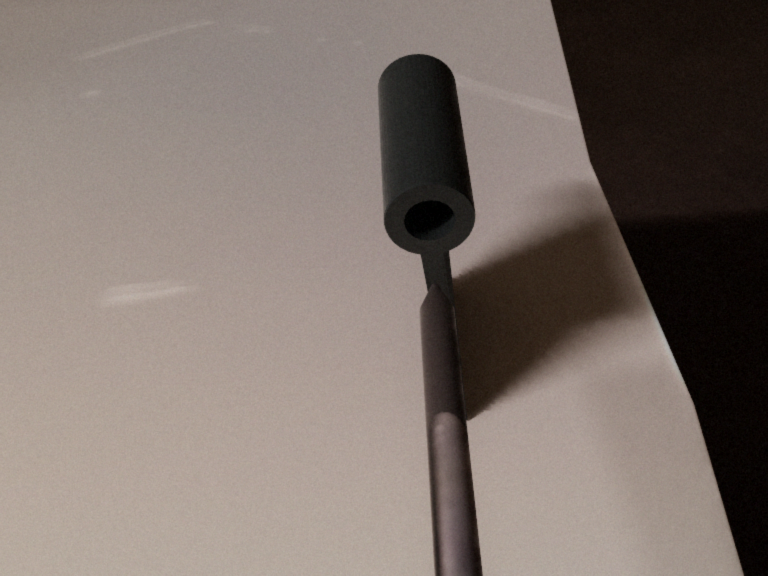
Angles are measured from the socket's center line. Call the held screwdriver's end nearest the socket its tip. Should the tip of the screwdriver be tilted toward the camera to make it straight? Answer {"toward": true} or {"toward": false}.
{"toward": true}
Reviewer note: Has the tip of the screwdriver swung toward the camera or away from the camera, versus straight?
The tip has swung 8.3° away from the camera.
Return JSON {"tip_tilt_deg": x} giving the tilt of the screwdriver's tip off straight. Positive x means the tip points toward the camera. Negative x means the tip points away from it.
{"tip_tilt_deg": -8.3}
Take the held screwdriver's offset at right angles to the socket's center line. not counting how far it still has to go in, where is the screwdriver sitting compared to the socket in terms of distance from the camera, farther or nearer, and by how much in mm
farther, 4 mm
